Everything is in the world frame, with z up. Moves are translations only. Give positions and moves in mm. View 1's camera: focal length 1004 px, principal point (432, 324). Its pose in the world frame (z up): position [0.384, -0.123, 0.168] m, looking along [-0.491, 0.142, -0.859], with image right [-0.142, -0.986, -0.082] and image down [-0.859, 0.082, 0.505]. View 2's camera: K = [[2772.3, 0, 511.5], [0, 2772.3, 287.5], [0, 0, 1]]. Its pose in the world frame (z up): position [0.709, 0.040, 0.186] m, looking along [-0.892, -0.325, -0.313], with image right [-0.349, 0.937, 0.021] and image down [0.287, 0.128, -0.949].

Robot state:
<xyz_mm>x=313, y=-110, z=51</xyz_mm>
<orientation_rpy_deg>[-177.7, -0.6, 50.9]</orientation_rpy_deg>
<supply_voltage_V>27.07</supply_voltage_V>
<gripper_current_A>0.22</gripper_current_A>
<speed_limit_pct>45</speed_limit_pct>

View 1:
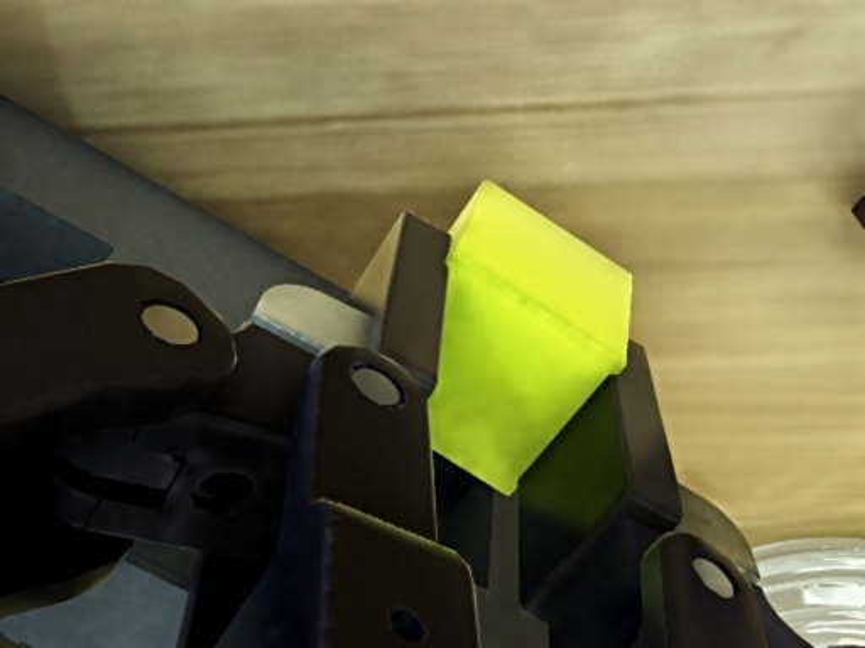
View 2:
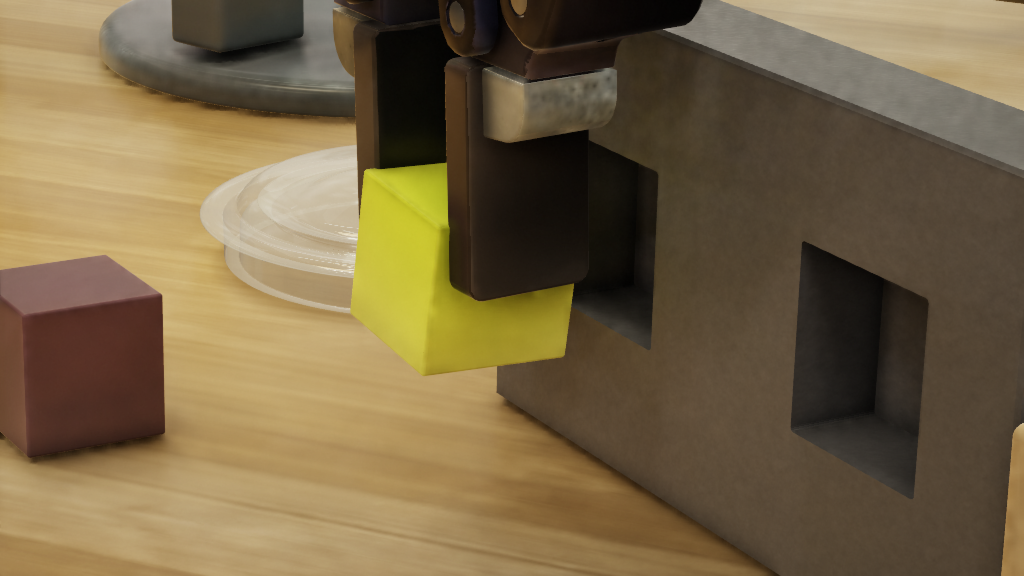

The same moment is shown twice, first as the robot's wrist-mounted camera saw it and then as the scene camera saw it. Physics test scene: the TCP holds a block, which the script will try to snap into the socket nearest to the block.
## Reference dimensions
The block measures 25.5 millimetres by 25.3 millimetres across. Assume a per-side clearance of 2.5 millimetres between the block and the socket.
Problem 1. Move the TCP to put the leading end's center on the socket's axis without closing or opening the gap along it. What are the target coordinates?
x=312, y=-112, z=51
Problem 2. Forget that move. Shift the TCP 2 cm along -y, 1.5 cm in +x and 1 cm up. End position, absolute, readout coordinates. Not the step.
x=328, y=-130, z=61
